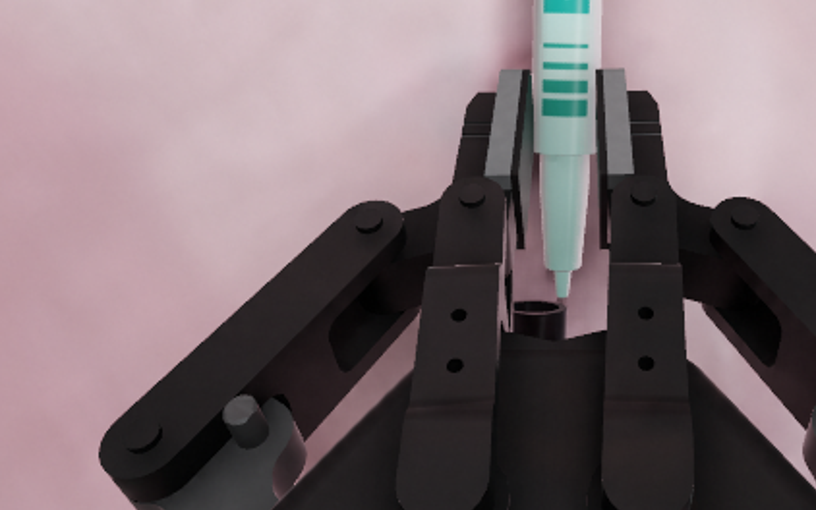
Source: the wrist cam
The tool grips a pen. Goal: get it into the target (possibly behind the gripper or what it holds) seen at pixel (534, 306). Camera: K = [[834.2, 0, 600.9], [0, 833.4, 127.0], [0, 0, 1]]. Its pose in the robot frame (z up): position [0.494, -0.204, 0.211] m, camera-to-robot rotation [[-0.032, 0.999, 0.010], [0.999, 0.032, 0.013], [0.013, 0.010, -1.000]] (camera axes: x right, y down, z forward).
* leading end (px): (562, 297)
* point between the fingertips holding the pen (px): (564, 119)
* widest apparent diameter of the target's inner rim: 50 px
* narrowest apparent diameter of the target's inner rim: 11 px
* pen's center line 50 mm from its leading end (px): (566, 97)
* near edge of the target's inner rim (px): (533, 312)
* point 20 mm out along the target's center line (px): (536, 224)
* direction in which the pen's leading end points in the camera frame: [-0.02, 0.99, 0.11]
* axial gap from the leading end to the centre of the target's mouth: 1.5 mm
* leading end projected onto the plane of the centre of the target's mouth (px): (562, 303)
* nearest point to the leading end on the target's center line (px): (534, 300)

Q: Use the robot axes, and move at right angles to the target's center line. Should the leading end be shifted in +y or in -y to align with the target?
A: -y

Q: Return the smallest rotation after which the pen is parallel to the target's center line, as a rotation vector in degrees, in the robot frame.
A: [0, -6, -1]

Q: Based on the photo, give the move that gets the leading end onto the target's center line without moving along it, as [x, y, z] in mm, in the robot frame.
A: [0.0, -6.6, 5.0]

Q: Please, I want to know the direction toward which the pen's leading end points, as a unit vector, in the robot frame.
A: [1.00, 0.01, -0.10]

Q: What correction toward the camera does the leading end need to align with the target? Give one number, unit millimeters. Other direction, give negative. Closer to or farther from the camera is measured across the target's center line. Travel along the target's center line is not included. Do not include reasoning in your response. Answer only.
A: 4.7

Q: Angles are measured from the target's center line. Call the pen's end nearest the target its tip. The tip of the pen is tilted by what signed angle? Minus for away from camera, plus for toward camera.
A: -6°

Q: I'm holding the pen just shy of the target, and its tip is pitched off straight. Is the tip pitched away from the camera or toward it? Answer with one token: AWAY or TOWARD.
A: AWAY

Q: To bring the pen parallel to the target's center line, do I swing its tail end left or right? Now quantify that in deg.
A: right, 1°
